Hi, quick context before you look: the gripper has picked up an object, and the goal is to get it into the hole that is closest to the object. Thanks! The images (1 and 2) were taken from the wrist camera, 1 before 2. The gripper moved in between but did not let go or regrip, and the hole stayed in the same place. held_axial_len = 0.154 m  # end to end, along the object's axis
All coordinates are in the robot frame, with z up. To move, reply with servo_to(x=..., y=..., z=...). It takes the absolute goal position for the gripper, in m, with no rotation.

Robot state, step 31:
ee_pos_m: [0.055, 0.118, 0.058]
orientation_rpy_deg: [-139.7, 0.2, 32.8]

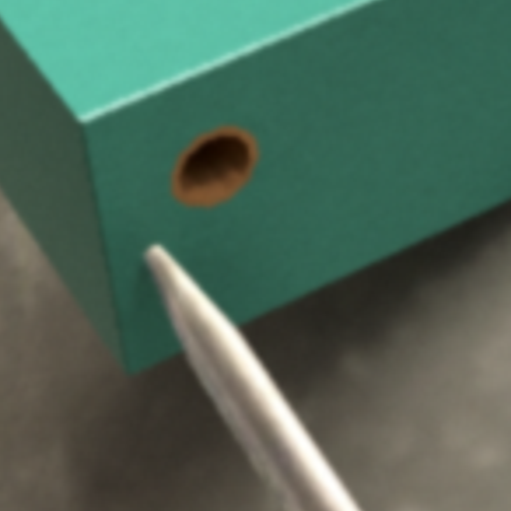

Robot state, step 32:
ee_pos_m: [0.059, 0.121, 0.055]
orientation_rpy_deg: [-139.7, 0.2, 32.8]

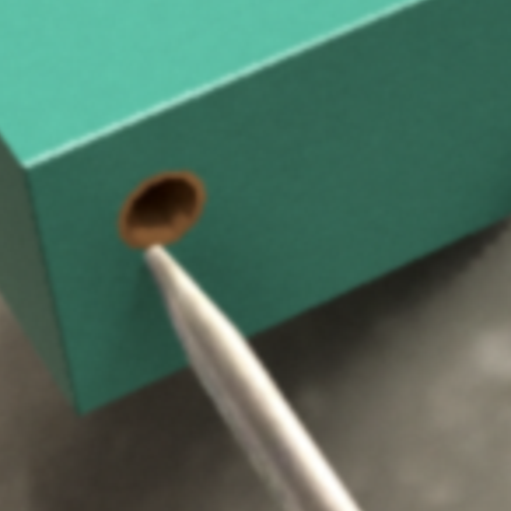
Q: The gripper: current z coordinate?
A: 0.055
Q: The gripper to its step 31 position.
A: servo_to(x=0.055, y=0.118, z=0.058)
